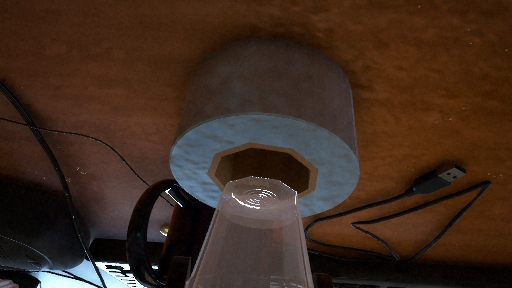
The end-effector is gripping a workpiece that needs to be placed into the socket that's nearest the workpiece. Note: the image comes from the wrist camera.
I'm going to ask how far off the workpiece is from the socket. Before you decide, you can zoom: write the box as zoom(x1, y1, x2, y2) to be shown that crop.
zoom(190, 38, 440, 288)
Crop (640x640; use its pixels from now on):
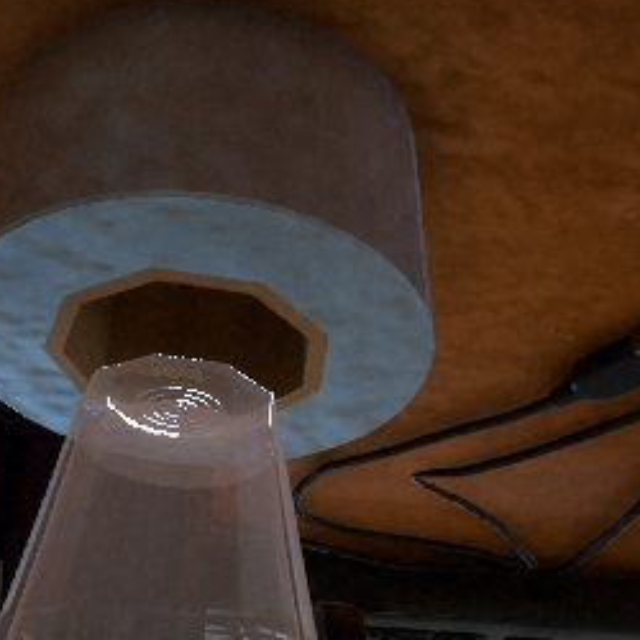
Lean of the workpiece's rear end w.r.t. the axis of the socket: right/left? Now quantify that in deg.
Right, 0.4 degrees
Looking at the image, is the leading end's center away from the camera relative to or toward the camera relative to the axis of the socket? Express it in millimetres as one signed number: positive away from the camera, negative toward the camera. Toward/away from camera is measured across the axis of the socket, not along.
-11.8
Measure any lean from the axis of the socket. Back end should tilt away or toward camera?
toward
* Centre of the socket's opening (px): x=186, y=356
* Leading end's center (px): x=178, y=403
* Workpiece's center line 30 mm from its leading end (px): x=162, y=578
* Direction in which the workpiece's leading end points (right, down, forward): [0.09, -0.81, 0.58]
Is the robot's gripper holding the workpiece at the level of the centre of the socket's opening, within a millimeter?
No
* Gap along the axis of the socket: 17.0 mm
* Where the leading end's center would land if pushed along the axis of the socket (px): x=186, y=321
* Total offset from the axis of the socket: 11.9 mm
